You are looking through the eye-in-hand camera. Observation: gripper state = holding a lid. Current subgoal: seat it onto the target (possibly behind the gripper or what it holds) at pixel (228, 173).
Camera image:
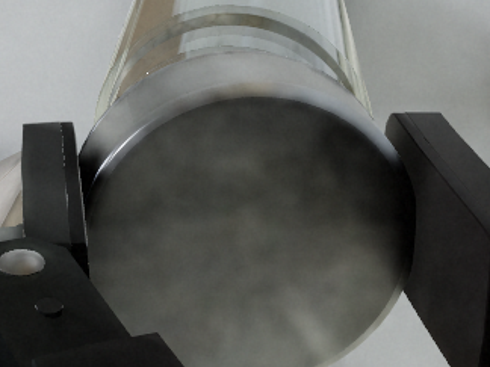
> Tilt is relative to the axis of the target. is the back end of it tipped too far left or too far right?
right

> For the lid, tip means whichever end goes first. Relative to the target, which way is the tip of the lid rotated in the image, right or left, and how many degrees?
Left, 11 degrees
